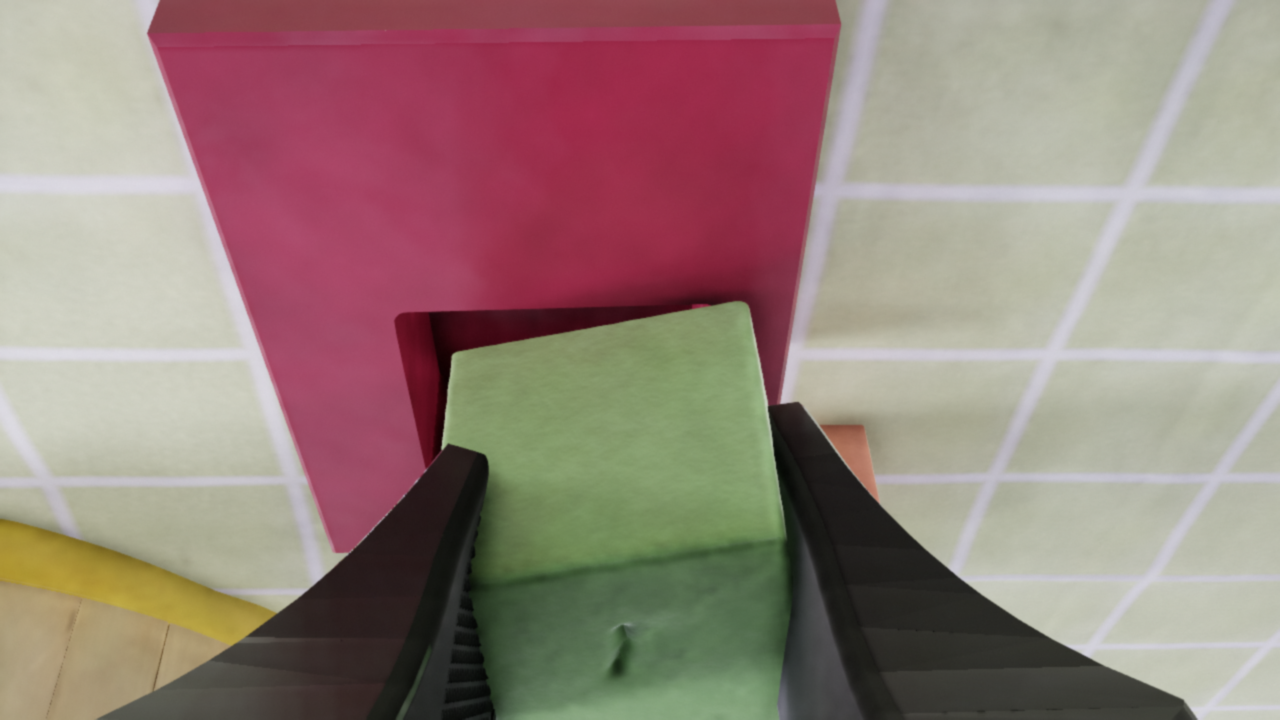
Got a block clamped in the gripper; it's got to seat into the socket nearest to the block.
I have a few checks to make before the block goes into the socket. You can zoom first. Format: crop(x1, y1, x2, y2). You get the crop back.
crop(250, 0, 970, 720)
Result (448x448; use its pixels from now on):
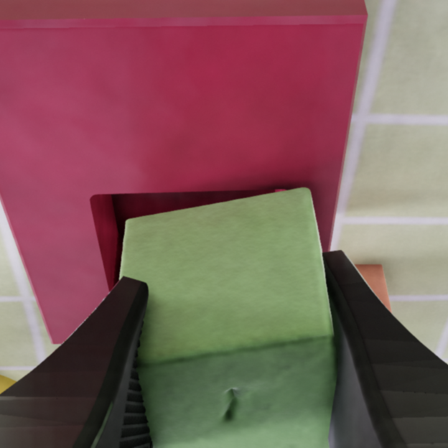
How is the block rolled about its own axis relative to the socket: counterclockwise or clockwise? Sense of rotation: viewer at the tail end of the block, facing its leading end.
Counterclockwise
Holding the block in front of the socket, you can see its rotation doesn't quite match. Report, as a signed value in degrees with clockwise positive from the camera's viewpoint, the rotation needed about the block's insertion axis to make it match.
+12 degrees
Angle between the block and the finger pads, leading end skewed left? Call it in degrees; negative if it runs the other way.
0
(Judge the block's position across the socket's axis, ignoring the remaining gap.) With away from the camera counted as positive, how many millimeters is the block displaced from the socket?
-5.5 mm
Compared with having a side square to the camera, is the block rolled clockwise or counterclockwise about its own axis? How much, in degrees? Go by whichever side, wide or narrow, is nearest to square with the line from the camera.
Counterclockwise, 11°
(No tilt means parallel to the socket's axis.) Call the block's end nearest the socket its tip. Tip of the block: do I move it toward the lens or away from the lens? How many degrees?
Toward the lens, 5°
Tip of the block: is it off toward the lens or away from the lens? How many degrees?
Away from the lens, 5°
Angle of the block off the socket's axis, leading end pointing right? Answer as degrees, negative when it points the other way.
1
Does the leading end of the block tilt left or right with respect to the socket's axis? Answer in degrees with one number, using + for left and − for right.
-1
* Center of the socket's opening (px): (192, 252)
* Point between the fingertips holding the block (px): (234, 301)
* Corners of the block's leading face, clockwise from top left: (122, 217), (310, 185), (333, 304), (172, 328)
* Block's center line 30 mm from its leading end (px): (237, 393)
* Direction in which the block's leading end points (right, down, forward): [-0.02, -0.70, 0.71]
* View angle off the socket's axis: 52°
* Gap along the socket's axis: 7.5 mm
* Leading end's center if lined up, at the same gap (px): (192, 280)
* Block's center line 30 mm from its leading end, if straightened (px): (239, 401)
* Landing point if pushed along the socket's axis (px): (233, 235)
